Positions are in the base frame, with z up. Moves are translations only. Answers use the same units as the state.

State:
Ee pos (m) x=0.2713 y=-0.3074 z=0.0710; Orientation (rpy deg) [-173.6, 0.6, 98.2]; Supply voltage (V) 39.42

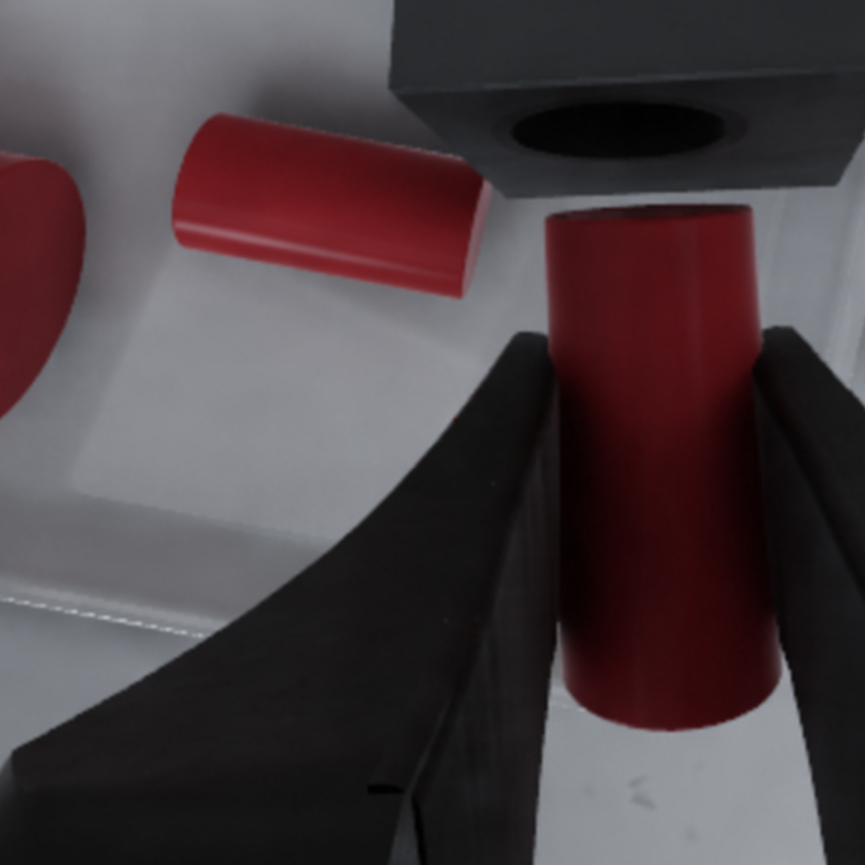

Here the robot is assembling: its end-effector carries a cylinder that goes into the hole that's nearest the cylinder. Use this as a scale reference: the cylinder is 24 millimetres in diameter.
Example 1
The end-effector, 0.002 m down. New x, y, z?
x=0.2713 y=-0.3074 z=0.0690
